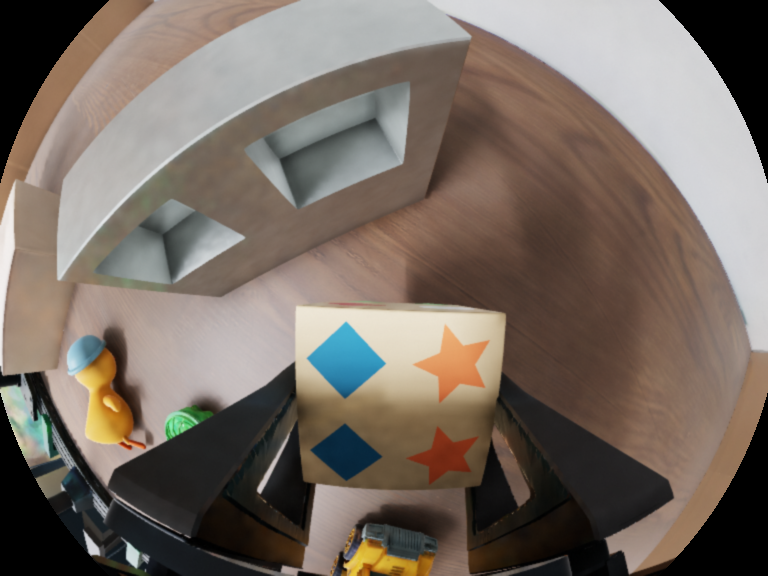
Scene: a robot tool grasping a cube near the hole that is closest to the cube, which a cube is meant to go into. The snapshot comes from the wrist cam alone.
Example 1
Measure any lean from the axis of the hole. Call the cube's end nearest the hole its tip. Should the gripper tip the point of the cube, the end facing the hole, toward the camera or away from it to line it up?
Away from it
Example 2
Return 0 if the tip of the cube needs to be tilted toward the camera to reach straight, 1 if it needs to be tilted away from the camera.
1
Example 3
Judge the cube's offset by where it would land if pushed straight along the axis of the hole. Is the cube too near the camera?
No
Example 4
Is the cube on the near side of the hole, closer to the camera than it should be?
No
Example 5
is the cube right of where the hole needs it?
no
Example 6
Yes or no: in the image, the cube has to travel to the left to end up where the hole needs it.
No
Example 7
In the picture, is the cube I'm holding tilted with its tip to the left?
No
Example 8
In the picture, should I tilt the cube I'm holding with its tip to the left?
Yes
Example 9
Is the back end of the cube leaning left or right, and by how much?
Left, 27°
